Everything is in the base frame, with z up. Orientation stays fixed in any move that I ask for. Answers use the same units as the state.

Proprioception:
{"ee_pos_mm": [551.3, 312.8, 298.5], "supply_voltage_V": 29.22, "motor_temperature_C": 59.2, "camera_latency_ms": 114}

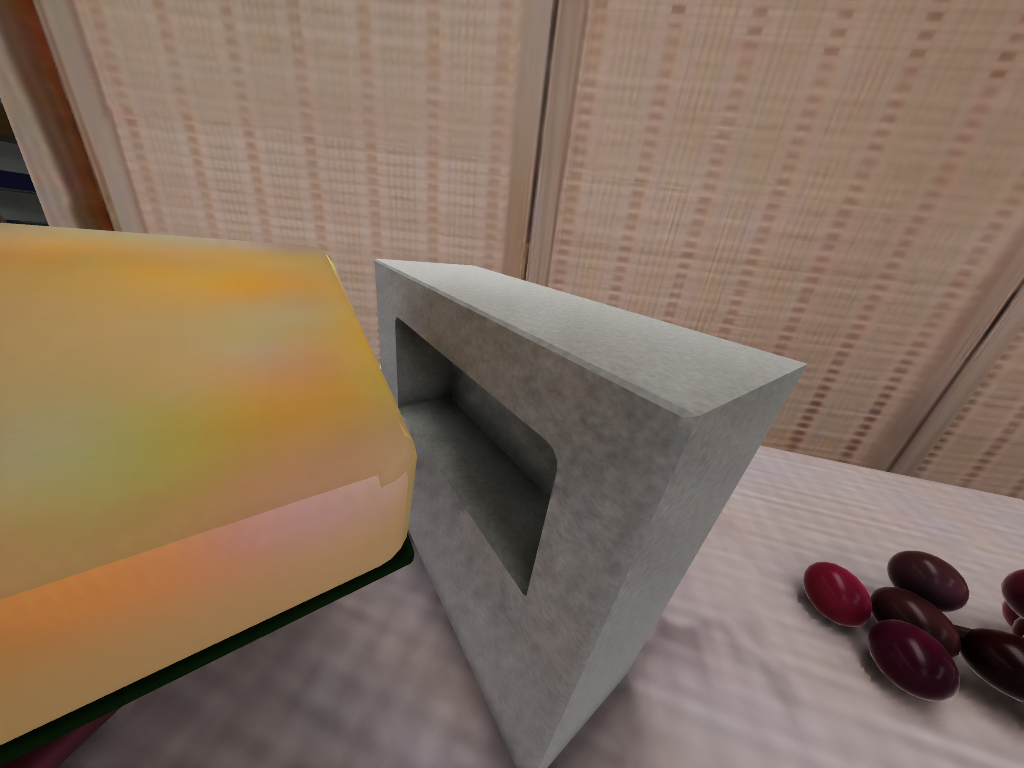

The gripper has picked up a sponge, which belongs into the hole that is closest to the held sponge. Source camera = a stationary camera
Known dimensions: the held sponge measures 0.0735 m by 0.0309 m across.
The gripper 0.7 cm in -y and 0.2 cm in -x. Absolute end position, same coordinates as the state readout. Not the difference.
[549.3, 305.8, 298.5]

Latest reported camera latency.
114 ms
